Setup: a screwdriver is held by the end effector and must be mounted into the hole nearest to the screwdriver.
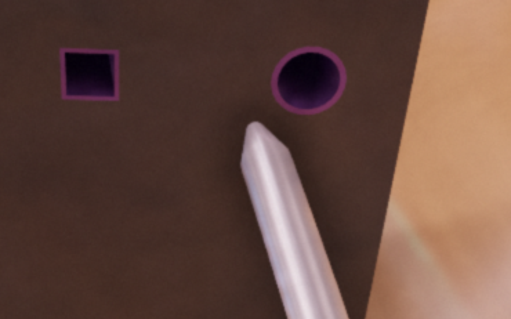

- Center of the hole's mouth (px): [309, 81]
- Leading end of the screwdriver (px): [255, 128]
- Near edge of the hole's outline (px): [300, 53]
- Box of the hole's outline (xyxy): [277, 52, 340, 109]
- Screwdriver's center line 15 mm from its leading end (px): [293, 247]
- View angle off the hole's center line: 31°
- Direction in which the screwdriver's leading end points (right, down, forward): [-0.28, -0.76, 0.58]
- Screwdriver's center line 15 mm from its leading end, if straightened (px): [285, 230]
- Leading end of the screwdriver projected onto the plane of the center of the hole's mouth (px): [237, 68]
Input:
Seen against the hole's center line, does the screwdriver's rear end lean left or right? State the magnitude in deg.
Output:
1° right
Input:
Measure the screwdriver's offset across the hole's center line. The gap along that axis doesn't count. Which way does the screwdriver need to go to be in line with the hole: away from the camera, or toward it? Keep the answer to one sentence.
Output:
It needs to go away from the camera.
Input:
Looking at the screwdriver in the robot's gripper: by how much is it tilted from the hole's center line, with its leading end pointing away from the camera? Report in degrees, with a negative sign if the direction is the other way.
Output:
-8
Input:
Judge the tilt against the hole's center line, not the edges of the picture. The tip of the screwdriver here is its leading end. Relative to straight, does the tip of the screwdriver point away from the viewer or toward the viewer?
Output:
toward
